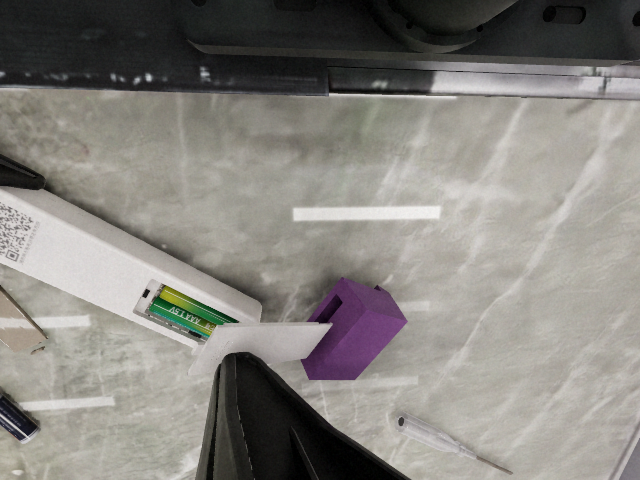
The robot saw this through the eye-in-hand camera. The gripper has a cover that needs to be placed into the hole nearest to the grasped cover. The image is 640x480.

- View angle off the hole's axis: 44.8 degrees
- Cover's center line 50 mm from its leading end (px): [231, 348]
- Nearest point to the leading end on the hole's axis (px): [320, 316]
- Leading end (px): [319, 340]
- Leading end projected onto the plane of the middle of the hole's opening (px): [323, 341]
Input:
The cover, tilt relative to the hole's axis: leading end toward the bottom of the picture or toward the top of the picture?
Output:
Up
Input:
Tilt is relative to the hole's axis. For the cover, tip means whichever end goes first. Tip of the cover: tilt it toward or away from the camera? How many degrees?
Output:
Toward, 5.2°
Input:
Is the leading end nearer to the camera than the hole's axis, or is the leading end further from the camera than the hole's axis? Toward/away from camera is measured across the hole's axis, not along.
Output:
Nearer
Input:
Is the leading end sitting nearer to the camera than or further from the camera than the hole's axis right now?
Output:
Nearer
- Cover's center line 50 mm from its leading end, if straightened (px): [228, 328]
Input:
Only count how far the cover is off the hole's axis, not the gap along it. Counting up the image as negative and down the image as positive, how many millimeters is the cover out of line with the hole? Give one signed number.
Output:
+11.3 mm
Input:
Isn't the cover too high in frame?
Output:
No
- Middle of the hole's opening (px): [323, 317]
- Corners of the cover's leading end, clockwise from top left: [331, 322], [333, 325], [308, 357], [306, 355]
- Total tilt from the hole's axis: 9.1 degrees
